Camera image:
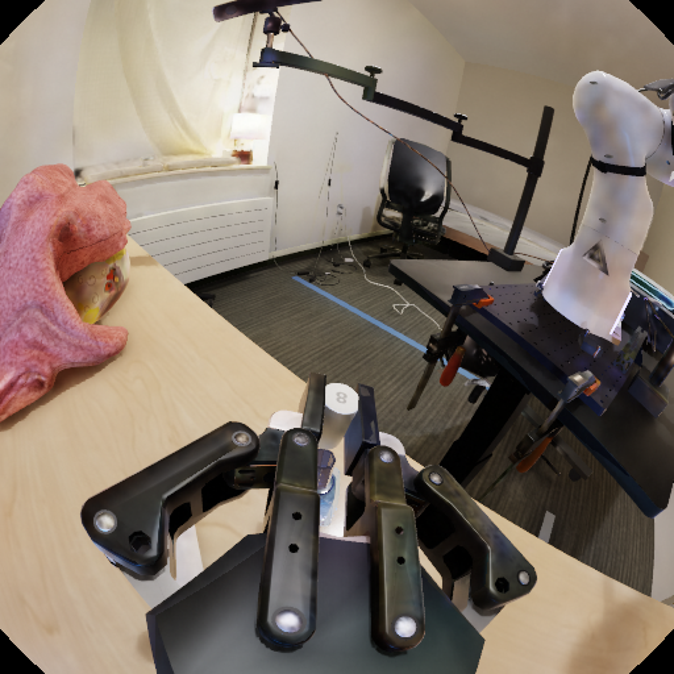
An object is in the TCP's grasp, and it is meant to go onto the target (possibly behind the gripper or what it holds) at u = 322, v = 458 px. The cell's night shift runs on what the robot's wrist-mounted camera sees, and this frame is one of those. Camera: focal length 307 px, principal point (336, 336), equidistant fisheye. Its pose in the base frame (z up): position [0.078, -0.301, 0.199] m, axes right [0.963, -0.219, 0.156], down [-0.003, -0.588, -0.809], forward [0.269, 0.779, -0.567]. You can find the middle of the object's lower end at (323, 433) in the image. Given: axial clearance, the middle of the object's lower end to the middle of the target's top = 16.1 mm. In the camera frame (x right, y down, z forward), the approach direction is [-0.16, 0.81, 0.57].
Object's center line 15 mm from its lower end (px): (332, 415)
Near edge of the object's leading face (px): (320, 448)
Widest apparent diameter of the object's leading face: 37 px
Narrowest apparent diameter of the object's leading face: 29 px
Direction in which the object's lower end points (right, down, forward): [-0.30, 0.76, 0.58]
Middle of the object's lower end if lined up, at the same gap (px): (326, 440)
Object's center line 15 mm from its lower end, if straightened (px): (328, 413)
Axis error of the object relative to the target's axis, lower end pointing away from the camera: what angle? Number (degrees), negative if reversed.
1
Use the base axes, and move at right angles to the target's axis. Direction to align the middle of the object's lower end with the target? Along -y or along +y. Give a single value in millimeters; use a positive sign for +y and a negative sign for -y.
-4.1
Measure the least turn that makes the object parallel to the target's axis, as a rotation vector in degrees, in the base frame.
[-4, -8, 0]
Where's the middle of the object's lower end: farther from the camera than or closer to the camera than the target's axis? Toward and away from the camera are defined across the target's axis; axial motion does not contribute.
Farther
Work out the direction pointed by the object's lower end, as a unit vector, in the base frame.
[-0.13, 0.07, -0.99]
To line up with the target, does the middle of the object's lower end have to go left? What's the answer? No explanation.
No
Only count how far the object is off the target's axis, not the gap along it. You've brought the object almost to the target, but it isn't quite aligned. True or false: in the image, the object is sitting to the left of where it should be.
True
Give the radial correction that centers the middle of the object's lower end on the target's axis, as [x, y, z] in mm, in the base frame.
[0.7, -4.1, 0.0]
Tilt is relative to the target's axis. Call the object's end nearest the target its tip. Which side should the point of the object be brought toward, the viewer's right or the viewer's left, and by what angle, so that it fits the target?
The viewer's right, 9°
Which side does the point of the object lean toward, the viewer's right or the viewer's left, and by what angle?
The viewer's left, 9°
